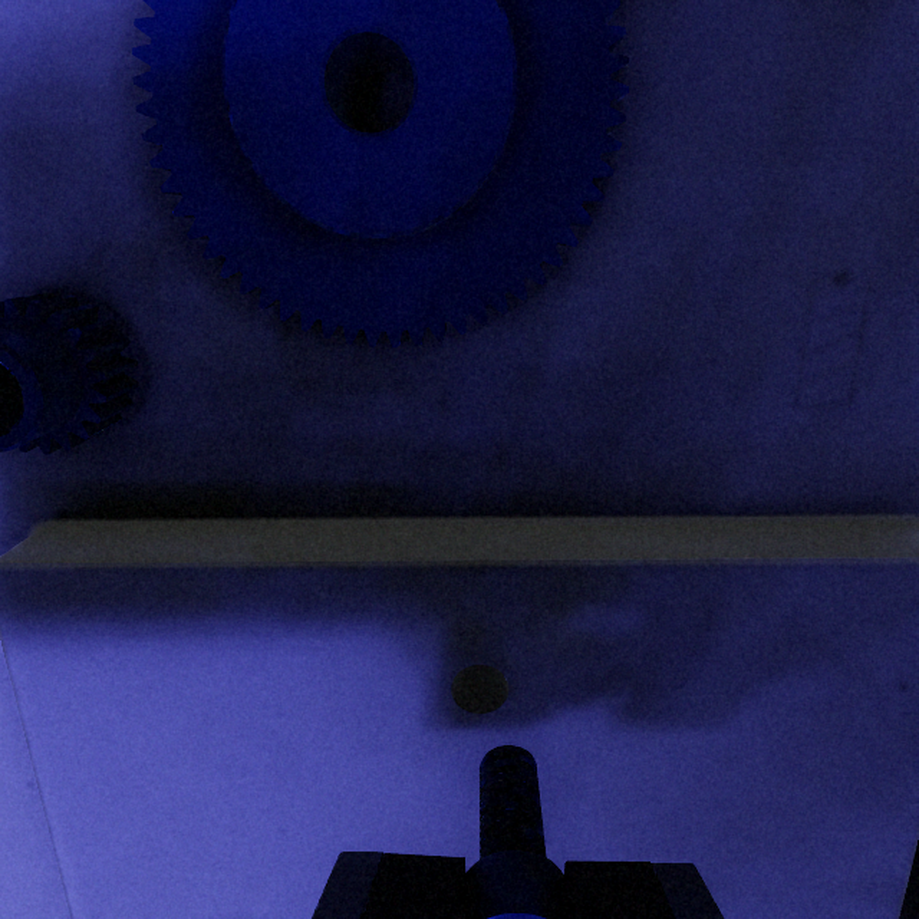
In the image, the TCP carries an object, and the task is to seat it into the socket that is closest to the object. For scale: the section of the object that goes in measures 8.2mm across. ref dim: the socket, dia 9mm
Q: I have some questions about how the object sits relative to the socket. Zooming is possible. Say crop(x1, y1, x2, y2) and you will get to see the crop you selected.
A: crop(260, 499, 680, 919)
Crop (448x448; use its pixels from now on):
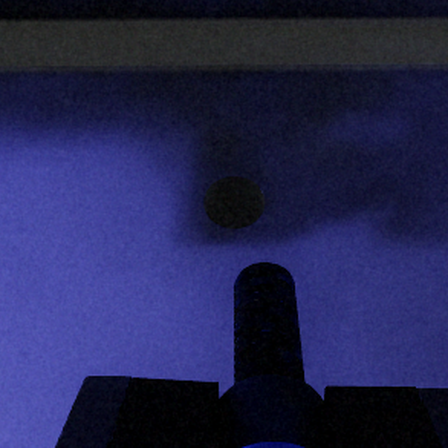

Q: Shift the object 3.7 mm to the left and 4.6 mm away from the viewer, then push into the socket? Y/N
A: No. That move goes the wrong way. Move the object 3.7 mm to the left and 4.6 mm toward the viewer. Then guide it straight in.

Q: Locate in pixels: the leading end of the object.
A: (264, 283)

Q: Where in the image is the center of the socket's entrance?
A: (234, 203)

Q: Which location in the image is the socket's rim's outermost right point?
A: (264, 202)

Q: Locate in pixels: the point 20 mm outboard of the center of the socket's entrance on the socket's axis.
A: (236, 305)

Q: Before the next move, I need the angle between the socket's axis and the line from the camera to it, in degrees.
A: 36.5

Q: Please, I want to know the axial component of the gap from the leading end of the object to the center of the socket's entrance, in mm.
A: 11.5

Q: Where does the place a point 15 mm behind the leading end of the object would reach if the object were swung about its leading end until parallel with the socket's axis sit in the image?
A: (270, 377)

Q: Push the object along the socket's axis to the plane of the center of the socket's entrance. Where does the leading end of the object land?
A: (260, 228)

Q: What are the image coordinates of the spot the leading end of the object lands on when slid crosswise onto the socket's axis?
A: (235, 256)

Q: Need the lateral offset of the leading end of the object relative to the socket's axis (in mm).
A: 5.9
